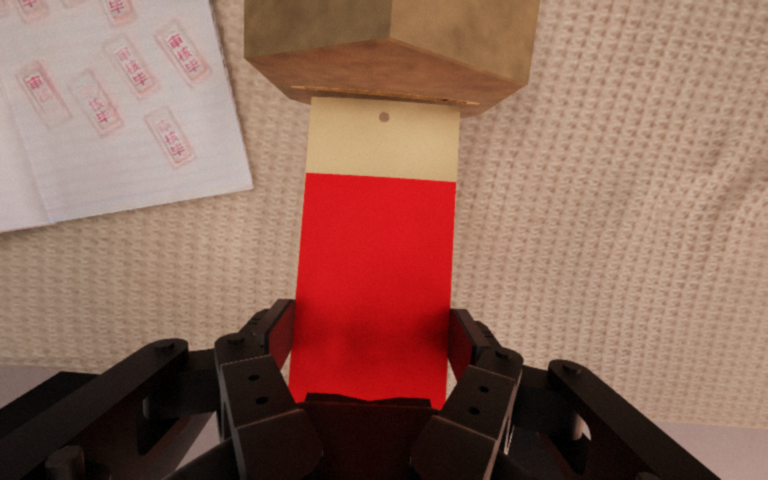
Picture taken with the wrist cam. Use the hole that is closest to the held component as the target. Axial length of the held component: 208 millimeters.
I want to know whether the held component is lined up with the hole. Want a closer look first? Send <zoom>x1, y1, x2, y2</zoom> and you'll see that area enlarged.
<zoom>250, 40, 670, 460</zoom>
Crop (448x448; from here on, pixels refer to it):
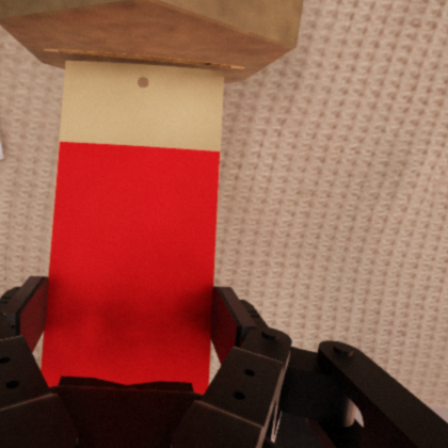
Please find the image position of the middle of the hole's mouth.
x=144, y=57
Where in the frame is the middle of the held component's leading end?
x=145, y=64
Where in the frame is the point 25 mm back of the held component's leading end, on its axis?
x=141, y=120
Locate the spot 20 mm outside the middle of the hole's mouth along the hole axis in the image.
x=140, y=106
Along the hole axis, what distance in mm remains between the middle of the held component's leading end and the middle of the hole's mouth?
2 mm
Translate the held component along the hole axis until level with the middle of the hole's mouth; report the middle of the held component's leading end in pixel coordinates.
x=145, y=60
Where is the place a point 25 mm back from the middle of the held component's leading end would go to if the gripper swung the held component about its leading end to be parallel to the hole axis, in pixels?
x=140, y=123
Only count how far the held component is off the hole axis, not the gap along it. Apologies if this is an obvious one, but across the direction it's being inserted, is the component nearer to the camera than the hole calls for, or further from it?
further
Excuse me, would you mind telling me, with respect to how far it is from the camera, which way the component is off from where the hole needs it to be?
Too far from the camera
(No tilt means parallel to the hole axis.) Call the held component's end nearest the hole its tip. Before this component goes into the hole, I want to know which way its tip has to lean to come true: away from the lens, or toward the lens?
Toward the lens
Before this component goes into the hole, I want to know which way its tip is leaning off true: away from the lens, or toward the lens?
Away from the lens
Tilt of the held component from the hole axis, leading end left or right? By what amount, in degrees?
1° left
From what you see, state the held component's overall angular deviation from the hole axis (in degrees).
14
